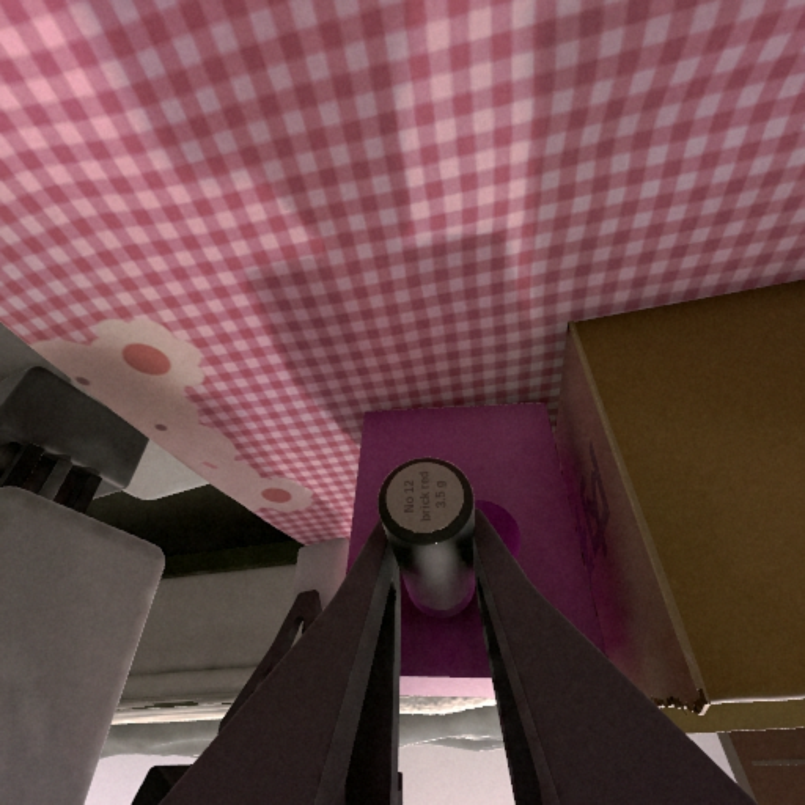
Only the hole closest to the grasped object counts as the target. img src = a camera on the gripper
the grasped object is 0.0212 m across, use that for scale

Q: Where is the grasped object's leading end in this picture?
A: x=440, y=580
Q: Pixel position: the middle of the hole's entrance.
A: x=480, y=535
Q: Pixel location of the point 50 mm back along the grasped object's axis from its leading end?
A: x=425, y=503
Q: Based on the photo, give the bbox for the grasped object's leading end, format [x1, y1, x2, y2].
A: [406, 547, 475, 617]
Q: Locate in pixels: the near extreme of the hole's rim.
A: x=482, y=576
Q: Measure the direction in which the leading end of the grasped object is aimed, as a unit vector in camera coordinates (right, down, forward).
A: [0.13, 0.66, 0.74]
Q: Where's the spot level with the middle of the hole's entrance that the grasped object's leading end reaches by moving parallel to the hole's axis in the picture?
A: x=440, y=582
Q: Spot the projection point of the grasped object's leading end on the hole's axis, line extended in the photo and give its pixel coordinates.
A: x=480, y=533
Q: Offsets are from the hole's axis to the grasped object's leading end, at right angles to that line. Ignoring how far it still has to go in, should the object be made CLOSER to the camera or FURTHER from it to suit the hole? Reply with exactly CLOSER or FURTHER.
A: FURTHER
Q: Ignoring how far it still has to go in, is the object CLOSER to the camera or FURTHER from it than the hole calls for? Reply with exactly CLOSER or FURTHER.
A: CLOSER
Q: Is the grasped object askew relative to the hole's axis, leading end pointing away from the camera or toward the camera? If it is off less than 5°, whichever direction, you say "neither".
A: neither
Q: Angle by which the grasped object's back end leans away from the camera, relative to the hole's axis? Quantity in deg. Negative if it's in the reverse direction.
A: 1
